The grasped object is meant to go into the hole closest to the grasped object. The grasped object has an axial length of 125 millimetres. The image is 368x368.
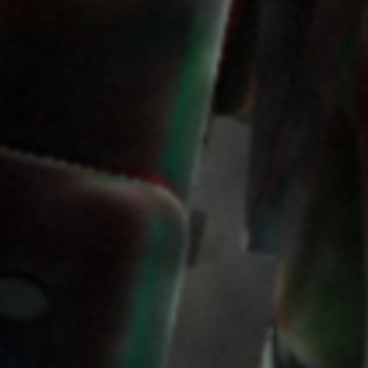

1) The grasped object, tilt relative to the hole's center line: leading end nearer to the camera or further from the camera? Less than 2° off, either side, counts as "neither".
Nearer
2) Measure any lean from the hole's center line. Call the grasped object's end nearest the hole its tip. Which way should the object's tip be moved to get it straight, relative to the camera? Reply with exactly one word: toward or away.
away
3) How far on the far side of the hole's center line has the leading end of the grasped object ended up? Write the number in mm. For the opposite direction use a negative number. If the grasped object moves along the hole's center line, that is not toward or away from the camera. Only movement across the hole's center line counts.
+9
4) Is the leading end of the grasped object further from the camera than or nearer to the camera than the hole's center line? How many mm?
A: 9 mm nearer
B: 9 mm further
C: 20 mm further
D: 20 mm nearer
B
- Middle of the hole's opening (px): (166, 231)
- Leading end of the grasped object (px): (198, 104)
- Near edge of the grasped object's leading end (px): (194, 116)
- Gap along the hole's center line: 5 mm
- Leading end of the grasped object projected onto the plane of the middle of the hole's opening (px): (182, 163)
